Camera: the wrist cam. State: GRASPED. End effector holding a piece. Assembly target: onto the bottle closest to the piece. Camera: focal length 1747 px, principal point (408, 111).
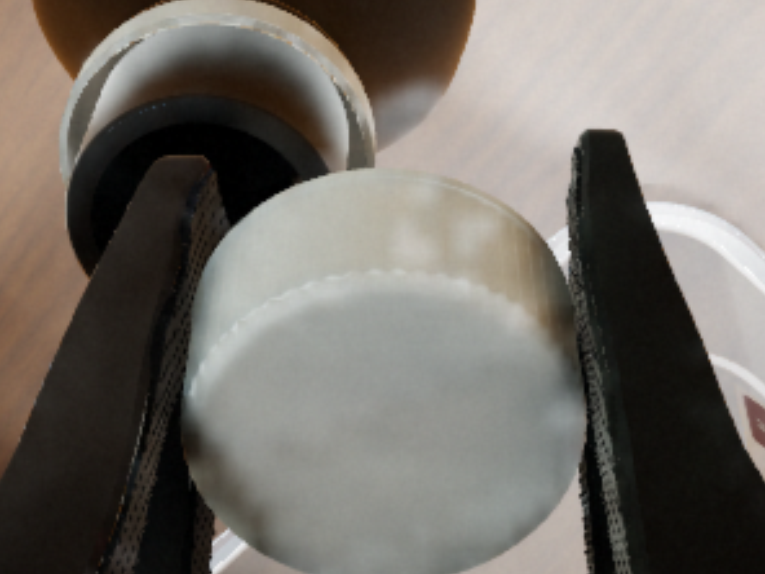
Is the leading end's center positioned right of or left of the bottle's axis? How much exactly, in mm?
right, 16.1 mm
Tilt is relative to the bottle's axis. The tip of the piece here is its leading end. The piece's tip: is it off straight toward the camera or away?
Toward, by 4°.
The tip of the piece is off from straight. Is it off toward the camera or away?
toward
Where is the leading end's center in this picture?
(383, 329)
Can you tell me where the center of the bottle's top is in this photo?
(203, 223)
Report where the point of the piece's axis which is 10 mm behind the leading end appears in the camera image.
(383, 409)
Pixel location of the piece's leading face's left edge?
(192, 311)
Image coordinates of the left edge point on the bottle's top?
(61, 206)
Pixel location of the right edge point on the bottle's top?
(343, 239)
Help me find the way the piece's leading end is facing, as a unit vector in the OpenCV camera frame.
[-0.02, -0.49, 0.87]
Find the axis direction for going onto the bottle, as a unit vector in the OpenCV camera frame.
[0.00, -0.42, 0.91]
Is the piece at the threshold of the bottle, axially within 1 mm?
no
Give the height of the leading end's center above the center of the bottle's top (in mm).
16.8 mm
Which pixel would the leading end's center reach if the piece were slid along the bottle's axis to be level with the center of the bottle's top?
(385, 228)
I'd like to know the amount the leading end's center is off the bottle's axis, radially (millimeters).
16.2 mm
